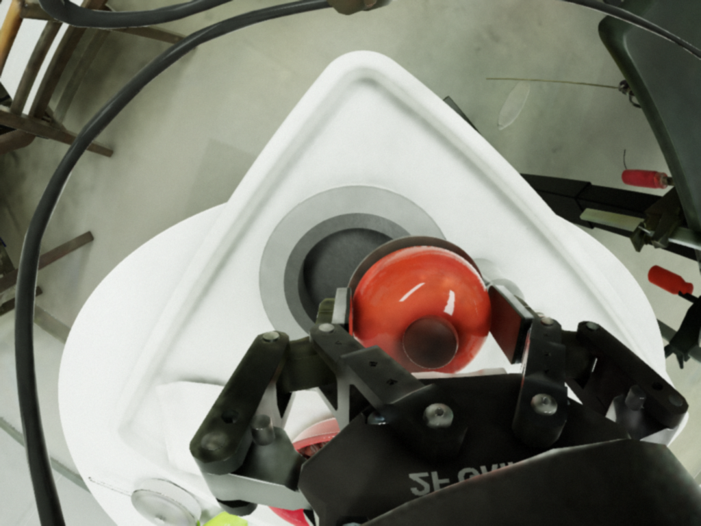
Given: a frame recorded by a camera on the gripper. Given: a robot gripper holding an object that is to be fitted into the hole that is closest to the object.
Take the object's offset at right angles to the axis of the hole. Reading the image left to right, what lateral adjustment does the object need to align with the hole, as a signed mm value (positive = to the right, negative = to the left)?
-30 mm
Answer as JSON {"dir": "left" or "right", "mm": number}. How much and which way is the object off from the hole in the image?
{"dir": "right", "mm": 30}
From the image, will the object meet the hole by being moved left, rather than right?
Yes
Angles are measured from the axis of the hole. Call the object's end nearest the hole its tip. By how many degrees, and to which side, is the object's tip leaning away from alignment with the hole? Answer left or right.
2 degrees, right
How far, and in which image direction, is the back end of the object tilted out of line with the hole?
2° to the left
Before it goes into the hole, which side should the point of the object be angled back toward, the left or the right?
It should be angled back toward the left.
